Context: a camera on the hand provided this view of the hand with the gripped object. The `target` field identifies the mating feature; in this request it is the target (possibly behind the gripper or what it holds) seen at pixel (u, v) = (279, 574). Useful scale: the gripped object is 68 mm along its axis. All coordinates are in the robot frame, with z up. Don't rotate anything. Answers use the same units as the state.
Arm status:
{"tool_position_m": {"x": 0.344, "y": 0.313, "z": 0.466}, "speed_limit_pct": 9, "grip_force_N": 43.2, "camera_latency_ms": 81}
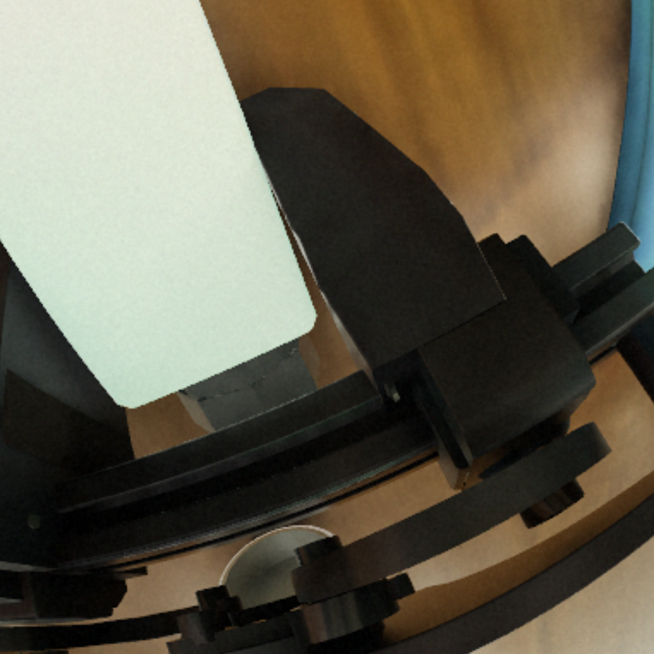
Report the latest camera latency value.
81 ms
